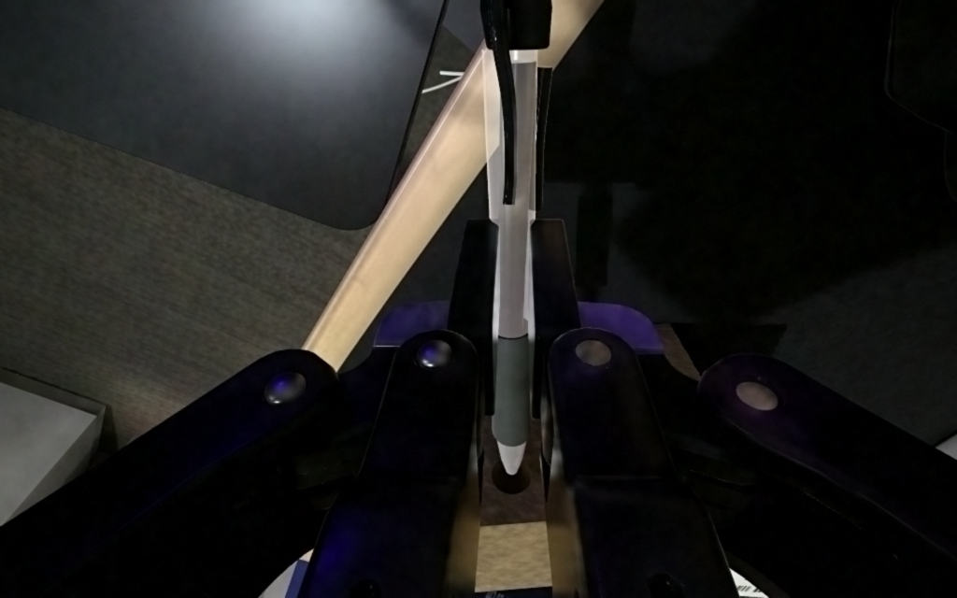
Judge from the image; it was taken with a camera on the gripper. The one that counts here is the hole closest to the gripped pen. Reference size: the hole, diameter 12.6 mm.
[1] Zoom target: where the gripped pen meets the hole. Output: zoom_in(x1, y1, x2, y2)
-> zoom_in(460, 370, 600, 510)
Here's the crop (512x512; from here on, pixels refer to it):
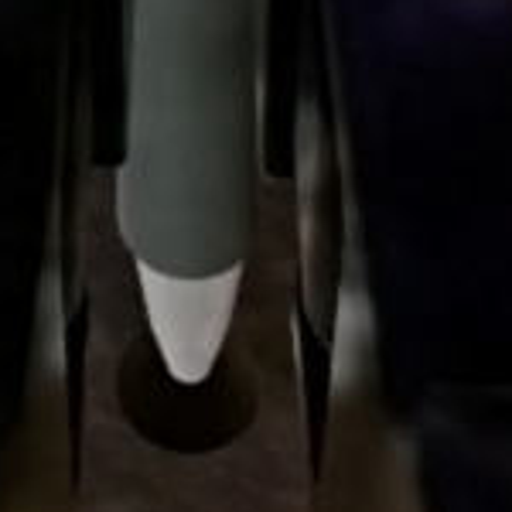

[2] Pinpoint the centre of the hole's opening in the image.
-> [188, 383]

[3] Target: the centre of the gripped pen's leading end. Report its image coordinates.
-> [189, 364]

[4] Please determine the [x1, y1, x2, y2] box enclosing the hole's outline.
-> [115, 316, 262, 454]

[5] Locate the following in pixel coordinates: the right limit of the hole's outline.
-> [262, 386]

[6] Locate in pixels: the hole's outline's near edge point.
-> [187, 454]

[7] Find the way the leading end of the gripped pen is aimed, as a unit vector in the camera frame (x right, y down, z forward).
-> [0.04, 0.84, 0.54]

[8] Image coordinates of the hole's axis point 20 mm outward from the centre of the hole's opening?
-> [190, 247]

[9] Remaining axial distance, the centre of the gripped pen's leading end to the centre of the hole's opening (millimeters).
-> 2 mm

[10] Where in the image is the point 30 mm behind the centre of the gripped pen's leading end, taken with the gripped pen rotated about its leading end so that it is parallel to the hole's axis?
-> [192, 146]

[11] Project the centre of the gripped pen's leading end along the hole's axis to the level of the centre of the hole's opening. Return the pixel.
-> [189, 379]

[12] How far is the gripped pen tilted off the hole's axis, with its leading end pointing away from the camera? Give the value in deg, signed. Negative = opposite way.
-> -7

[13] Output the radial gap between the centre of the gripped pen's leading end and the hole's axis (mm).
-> 0 mm
